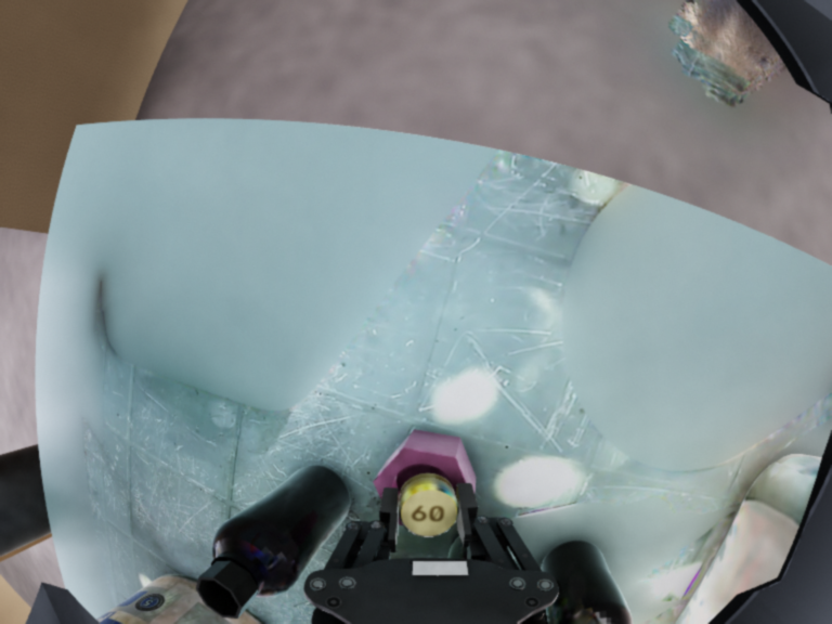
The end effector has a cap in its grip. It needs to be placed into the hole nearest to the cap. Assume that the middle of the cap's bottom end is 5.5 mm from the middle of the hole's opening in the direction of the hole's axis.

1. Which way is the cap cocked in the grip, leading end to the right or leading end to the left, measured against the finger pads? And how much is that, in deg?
0°

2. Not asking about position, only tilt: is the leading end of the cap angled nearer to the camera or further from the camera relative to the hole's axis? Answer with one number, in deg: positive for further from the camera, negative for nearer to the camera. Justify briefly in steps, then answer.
Leading end at [427, 497]
10 mm back along its center line: [427, 506]
If it were straight, that would be at [424, 506]
The difference has a component of 1.0 px nearer to the camera
At about 1.75 px/mm, that's 1.0 / 1.75 = 0.6 mm
Its rear end leans asin(0.6 / 10) = 3° that way, so its leading end points further from the camera
So: 3

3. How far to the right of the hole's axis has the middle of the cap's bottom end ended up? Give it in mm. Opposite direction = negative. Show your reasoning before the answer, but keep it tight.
Leading end at [427, 497], hole at [422, 492]
Gap along the axis ≈ 5.5 mm
Pushed straight in, it lands at [428, 492]
Its miss has a component of 5.8 px to the right
Scale that way ≈ 1.93 px/mm
Offset = 5.8 / 1.93 = 3.0 mm
So: 3.0

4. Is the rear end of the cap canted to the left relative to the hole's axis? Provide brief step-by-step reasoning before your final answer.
Leading end at [427, 497]
10 mm back along its center line: [427, 506]
If it were straight, that would be at [424, 506]
The difference has a component of 3.5 px to the right
At about 2.07 px/mm, that's 3.5 / 2.07 = 1.7 mm
Its rear end leans asin(1.7 / 10) = 10° that way, so its leading end points to the left
So: no
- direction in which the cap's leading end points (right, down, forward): [-0.01, -0.01, 1.00]
